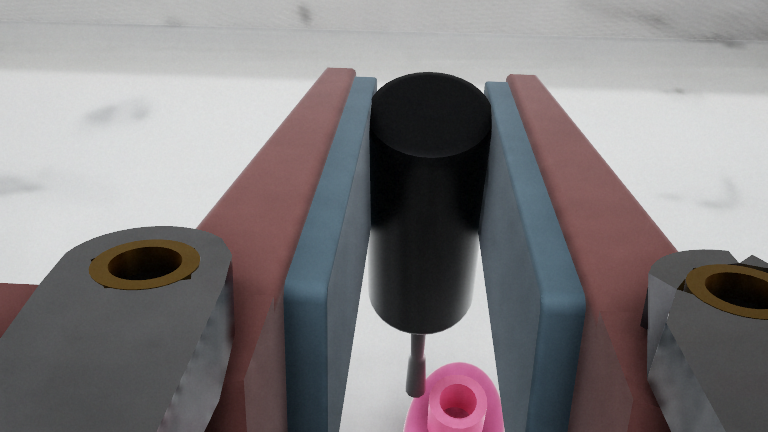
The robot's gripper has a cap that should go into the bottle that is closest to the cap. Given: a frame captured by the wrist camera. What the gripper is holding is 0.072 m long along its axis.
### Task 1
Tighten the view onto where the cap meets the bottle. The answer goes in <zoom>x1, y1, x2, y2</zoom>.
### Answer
<zoom>310, 212, 530, 432</zoom>
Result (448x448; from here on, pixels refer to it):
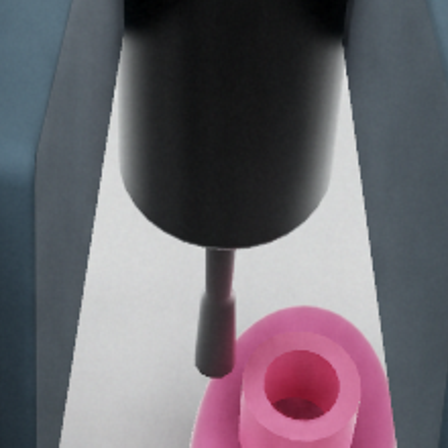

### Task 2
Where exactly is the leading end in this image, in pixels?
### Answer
(214,359)

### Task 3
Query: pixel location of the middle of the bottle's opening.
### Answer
(301,384)

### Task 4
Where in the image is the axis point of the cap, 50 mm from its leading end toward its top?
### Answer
(232,26)

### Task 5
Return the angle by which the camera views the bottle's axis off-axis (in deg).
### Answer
26°

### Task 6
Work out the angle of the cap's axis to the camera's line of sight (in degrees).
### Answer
27°

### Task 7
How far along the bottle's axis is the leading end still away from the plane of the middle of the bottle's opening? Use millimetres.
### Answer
1 mm

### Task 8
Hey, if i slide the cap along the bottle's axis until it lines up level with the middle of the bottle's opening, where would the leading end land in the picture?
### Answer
(214,363)

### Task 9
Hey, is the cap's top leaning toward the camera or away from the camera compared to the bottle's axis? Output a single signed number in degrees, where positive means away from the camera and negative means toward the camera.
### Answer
1

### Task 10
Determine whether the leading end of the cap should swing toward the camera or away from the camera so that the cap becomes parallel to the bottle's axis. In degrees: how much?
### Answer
away, 1°

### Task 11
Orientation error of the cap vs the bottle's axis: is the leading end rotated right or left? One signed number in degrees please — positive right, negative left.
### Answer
0

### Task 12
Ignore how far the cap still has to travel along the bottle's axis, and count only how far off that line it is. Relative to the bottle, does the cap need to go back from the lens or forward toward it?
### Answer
Forward toward the lens, 1 mm.
